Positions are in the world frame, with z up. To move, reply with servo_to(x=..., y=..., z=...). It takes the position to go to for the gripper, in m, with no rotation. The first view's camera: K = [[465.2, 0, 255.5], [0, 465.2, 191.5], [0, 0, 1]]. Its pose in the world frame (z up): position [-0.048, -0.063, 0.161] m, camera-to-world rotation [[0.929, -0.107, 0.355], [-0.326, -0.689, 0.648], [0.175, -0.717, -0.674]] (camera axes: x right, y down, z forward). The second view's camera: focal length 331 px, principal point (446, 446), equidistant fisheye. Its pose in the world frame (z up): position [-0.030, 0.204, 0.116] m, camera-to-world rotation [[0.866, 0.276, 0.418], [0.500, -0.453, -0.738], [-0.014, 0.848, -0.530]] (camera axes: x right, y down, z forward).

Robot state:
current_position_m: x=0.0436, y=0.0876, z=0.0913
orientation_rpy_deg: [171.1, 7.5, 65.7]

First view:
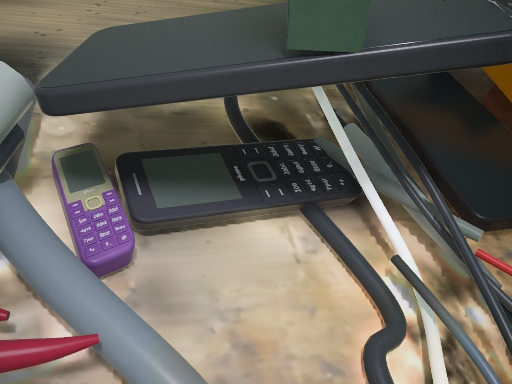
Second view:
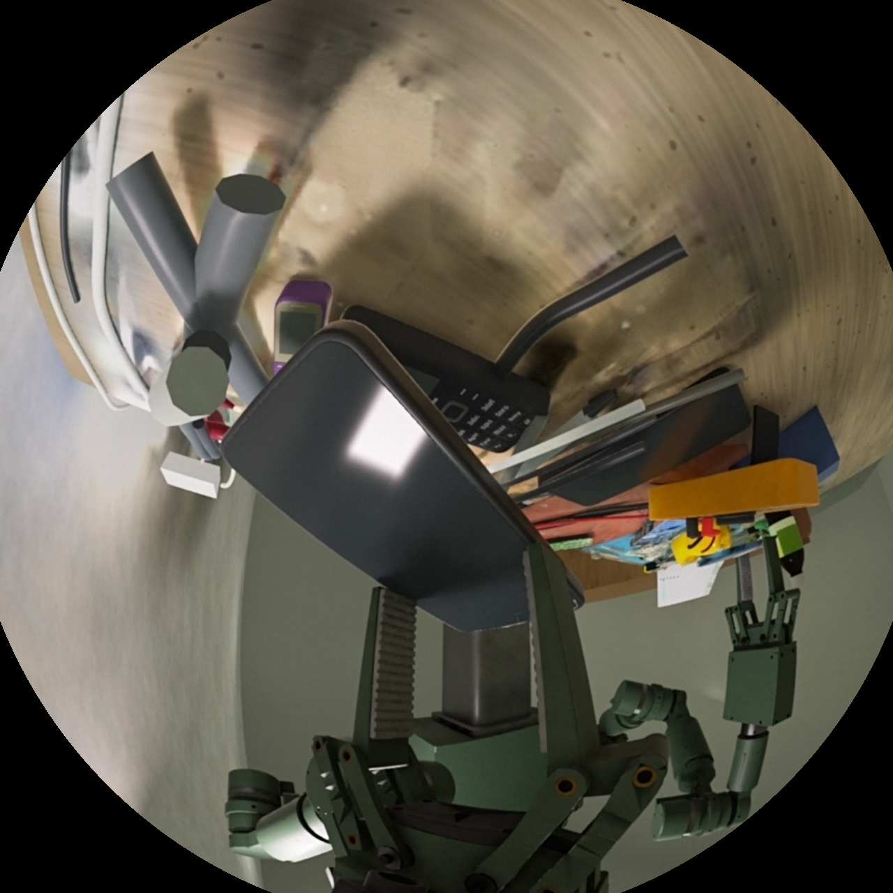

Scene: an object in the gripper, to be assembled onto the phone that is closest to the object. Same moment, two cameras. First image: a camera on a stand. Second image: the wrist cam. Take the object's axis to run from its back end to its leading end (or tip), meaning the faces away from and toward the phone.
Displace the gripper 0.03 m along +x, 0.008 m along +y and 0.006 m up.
servo_to(x=0.0736, y=0.0956, z=0.0973)

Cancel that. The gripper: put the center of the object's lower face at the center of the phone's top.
servo_to(x=0.0403, y=0.0896, z=0.0277)
